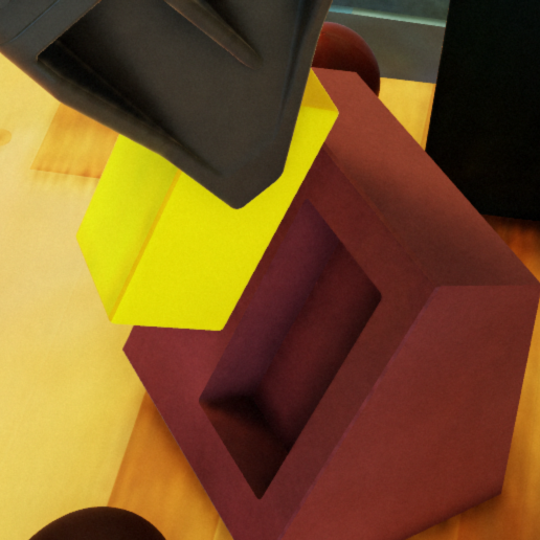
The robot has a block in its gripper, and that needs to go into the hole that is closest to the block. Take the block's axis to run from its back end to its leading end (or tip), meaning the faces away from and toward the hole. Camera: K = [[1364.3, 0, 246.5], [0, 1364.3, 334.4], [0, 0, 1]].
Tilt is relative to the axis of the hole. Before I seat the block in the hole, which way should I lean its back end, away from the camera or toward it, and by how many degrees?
Toward the camera, by 6 degrees.
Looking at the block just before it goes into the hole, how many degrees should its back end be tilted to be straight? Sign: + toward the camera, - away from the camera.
+6°
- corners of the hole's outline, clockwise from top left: [306, 196], [383, 296], [259, 501], [197, 401]
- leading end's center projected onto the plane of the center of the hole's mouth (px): [306, 188]
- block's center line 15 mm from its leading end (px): [194, 178]
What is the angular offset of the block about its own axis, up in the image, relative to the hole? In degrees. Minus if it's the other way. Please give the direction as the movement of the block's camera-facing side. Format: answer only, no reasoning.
-1
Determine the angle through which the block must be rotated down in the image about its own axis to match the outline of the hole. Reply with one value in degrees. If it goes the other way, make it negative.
-1
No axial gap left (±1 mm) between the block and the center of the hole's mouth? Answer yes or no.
no
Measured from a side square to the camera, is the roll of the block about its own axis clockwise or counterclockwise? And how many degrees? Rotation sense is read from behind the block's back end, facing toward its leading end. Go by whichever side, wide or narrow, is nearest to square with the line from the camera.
35° clockwise
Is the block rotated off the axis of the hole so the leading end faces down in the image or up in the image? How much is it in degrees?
5° down
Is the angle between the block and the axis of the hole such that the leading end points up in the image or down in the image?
down
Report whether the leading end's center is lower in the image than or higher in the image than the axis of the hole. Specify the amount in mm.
37 mm higher
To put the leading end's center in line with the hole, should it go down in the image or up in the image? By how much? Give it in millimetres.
37 mm down
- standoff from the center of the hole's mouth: 14 mm
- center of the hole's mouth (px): [282, 353]
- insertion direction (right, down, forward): [0.80, -0.03, 0.60]
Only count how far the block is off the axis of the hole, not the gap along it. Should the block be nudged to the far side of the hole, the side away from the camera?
Yes
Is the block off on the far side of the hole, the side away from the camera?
No
